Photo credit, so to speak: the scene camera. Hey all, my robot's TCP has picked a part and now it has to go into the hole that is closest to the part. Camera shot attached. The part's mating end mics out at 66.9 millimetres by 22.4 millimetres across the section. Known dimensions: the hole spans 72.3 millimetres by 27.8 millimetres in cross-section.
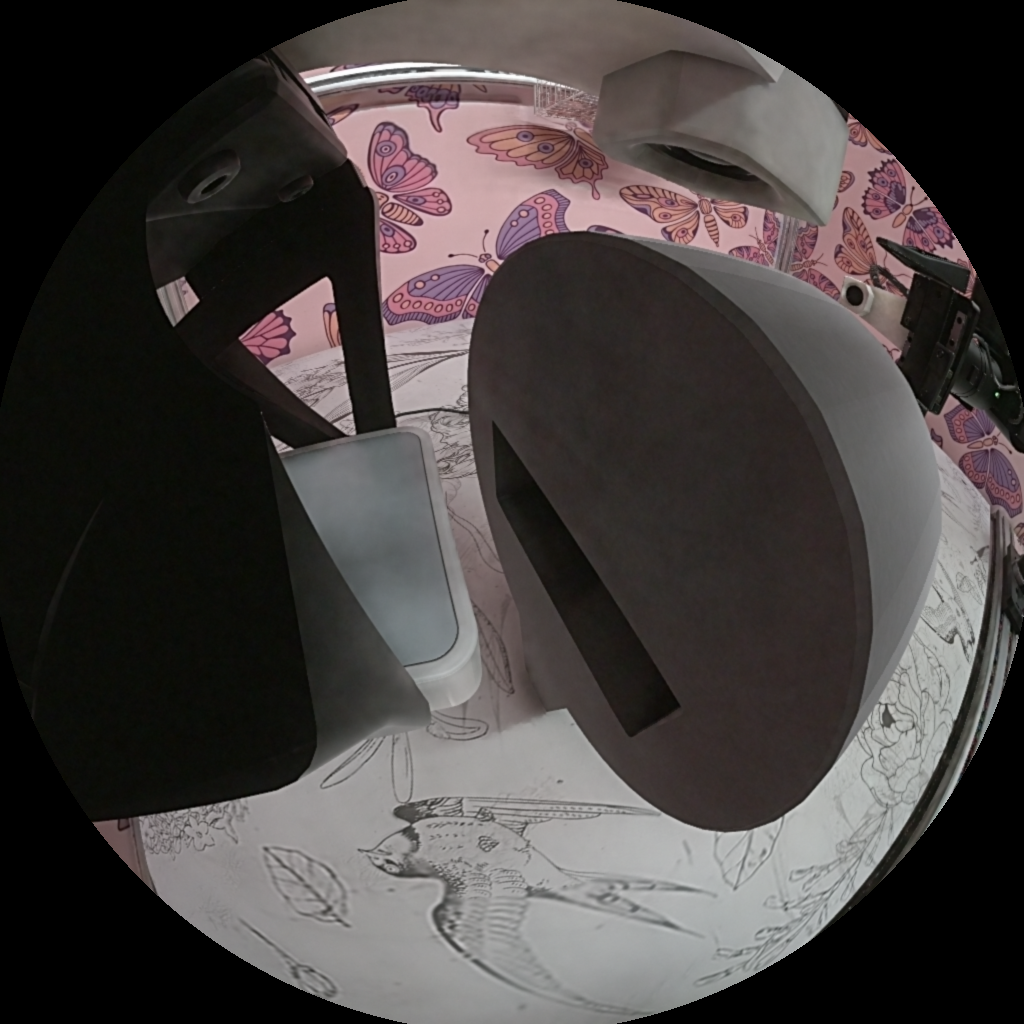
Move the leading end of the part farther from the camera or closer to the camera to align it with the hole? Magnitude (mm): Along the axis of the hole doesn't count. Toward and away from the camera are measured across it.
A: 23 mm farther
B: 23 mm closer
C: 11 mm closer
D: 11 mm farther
C
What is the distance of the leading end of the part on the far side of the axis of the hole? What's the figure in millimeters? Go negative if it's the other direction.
+11
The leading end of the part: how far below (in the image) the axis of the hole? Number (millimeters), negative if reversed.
-13
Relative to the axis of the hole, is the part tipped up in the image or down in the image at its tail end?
Up
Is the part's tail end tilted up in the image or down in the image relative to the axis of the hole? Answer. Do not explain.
Up
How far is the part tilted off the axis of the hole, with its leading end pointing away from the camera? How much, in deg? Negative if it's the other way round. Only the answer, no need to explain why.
-1.0
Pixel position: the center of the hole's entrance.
(557,569)
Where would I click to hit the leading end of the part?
(451,541)
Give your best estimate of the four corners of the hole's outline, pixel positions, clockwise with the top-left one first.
(492,418), (685,713), (628,739), (496,499)
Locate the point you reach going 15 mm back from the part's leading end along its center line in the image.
(386,554)
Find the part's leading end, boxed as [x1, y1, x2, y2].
[429, 426, 486, 685]
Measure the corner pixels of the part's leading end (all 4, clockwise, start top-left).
(429,426), (483,647), (486,685), (437,487)
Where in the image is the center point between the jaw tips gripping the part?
(383,569)
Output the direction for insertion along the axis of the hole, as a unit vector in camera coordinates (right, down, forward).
[0.92, -0.29, 0.26]
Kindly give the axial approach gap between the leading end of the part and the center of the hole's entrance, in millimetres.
18
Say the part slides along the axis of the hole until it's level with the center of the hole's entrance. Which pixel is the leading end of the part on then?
(524,518)
